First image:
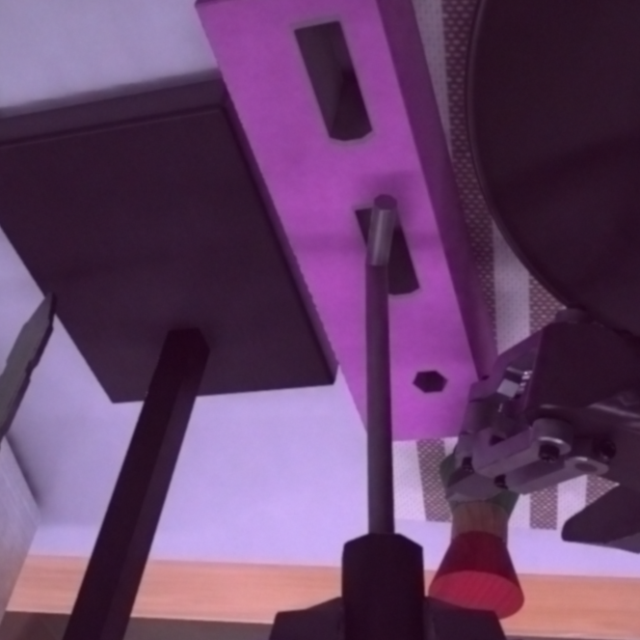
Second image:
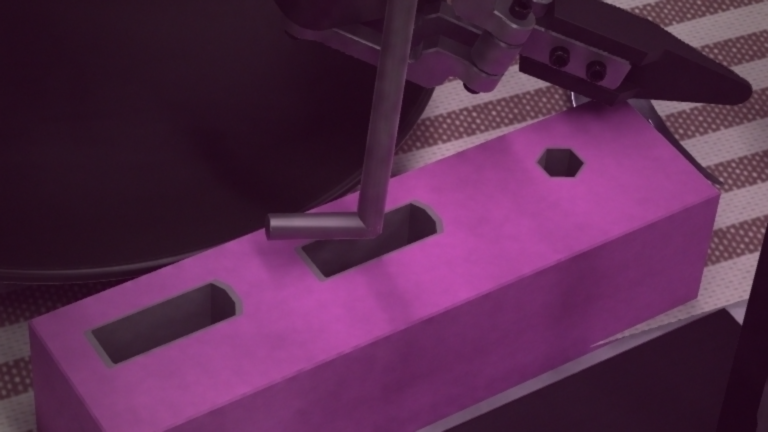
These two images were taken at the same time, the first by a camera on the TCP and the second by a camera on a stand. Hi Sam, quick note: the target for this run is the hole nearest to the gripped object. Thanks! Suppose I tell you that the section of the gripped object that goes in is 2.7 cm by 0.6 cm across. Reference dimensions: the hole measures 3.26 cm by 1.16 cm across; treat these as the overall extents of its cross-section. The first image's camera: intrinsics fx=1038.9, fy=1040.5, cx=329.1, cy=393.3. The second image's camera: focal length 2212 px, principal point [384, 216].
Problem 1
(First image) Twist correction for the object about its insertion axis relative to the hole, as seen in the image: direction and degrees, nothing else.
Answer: counterclockwise 21°
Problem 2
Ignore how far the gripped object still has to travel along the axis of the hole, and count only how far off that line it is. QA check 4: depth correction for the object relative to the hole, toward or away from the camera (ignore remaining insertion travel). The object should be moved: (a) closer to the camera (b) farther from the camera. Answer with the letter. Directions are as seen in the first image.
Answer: b
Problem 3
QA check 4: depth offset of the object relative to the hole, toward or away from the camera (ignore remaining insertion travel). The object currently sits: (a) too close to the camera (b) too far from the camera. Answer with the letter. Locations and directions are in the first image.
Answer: a
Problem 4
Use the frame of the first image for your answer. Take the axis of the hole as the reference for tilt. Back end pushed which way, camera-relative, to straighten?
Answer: Toward the camera.
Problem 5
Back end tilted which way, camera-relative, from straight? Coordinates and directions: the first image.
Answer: Away from the camera.
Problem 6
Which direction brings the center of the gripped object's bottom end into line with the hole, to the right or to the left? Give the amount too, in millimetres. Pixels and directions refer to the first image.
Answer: Right, 3 mm
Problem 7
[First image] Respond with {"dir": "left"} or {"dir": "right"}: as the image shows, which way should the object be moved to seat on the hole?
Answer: {"dir": "right"}
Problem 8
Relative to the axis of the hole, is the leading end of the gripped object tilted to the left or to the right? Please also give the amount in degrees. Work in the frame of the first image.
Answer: Left, 8 degrees
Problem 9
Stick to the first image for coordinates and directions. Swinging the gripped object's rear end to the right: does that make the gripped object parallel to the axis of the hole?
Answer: No
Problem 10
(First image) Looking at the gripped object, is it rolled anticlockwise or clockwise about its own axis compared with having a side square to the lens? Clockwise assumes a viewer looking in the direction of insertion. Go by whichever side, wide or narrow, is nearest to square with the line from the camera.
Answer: Clockwise
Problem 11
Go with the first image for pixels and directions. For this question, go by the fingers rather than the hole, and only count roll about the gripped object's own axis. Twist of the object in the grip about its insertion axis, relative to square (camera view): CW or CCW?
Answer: CW
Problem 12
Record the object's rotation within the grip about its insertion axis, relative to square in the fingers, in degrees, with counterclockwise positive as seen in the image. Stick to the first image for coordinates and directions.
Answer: -6°
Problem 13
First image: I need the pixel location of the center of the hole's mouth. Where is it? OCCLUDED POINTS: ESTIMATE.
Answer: [388, 252]
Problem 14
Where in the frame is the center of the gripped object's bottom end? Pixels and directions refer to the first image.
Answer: [379, 229]
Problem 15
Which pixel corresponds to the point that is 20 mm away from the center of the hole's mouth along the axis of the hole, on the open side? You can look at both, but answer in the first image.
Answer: [381, 301]
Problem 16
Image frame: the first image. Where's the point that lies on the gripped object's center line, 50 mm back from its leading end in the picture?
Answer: [383, 380]
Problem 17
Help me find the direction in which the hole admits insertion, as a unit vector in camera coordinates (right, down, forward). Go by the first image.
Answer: [0.14, -0.75, 0.65]
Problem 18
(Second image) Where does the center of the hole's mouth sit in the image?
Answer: [372, 238]
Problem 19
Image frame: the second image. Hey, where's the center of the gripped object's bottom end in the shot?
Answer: [323, 236]
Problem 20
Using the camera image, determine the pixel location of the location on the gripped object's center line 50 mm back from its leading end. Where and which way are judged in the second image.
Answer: [348, 53]
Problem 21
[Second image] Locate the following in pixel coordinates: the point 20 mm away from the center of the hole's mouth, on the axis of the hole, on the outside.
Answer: [376, 177]
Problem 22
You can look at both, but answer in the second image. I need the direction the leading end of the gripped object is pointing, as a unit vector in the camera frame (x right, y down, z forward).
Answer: [-0.13, 0.81, 0.58]
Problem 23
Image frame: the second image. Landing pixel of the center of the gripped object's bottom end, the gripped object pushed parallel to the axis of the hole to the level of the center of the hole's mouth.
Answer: [322, 254]
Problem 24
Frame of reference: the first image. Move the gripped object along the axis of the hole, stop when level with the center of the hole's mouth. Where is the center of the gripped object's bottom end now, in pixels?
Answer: [382, 216]
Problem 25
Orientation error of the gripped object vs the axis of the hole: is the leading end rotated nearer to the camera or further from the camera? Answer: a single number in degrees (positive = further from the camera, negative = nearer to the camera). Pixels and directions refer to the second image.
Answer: -9
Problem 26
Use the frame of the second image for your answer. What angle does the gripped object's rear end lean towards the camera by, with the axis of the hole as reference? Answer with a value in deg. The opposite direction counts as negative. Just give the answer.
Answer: -9
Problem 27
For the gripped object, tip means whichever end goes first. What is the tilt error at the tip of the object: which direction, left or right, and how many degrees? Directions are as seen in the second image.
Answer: Left, 4°
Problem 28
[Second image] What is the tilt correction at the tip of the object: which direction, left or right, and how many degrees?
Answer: Right, 4°
